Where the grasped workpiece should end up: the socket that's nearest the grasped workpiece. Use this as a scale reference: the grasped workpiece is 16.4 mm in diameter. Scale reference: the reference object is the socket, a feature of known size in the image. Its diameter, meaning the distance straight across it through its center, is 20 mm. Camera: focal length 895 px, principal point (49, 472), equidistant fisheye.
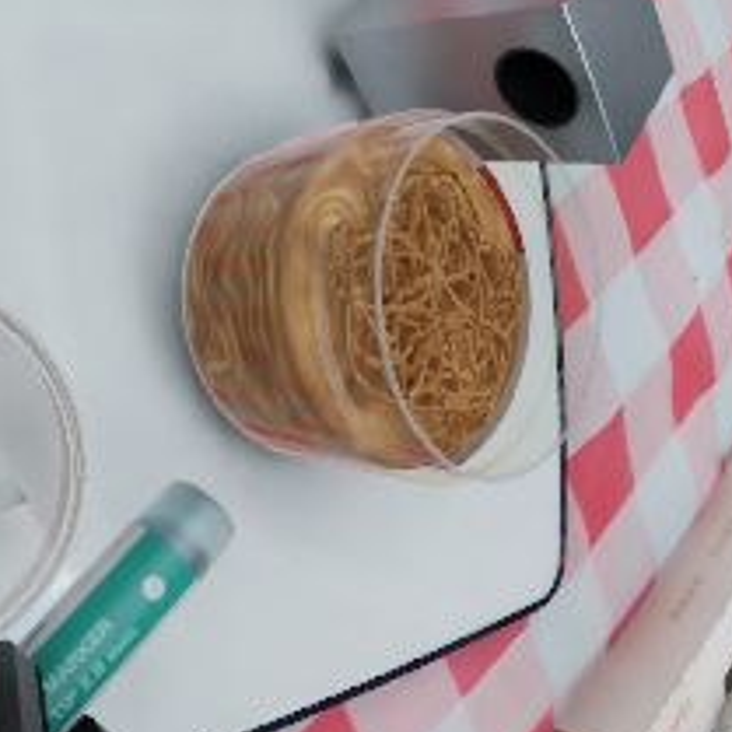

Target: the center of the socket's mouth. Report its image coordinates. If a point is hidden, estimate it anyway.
(536, 88)
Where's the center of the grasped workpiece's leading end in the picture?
(205, 505)
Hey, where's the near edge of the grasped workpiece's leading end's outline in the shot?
(214, 495)
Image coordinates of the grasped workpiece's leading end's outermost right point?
(238, 534)
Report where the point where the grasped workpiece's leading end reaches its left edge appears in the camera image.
(173, 477)
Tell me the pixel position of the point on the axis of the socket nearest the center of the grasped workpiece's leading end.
(213, 497)
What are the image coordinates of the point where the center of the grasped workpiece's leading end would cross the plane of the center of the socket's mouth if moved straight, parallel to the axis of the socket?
(523, 105)
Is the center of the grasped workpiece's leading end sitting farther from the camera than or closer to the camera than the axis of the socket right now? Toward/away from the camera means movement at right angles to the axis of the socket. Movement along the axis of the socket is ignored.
farther
